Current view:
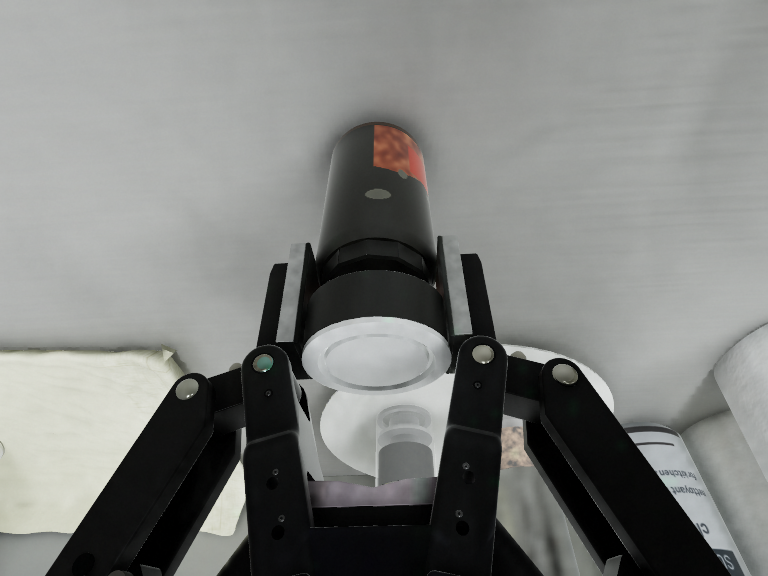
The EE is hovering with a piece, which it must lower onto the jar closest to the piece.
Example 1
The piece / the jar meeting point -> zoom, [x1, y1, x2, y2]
[250, 220, 470, 440]
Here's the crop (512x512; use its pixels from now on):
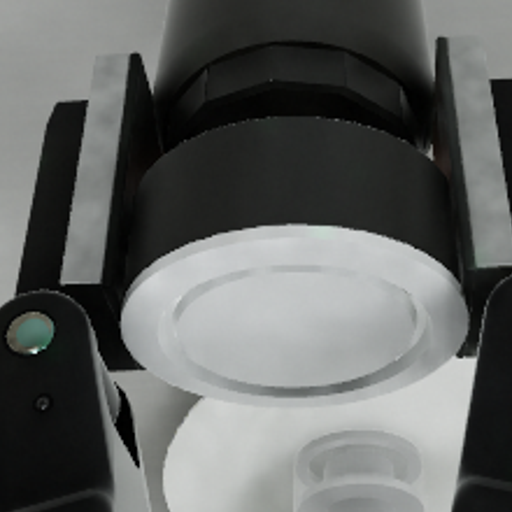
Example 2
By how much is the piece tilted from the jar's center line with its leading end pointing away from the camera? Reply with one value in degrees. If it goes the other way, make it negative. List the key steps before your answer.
Leading end at (294, 219)
10 mm back along its center line: (294, 286)
If it were straight, that would be at (293, 281)
The difference has a component of 5.7 px away from the camera
At about 5.05 px/mm, that's 5.7 / 5.05 = 1.1 mm
Its tail end leans asin(1.1 / 10) = 6° that way, so its leading end points toward the camera
Answer: -6
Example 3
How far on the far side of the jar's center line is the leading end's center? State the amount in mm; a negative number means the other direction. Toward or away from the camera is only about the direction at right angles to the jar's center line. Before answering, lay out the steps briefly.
Leading end at (294, 219), jar at (293, 179)
Gap along the axis ≈ 8.9 mm
Pushed straight on, it lands at (294, 169)
Its miss has a component of 9.2 px toward the camera
Scale that way ≈ 5.12 px/mm
Offset = 9.2 / 5.12 = 1.8 mm
Answer: -1.8
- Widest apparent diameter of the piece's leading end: 324 px
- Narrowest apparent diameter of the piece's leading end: 186 px
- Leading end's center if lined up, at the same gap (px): (293, 228)
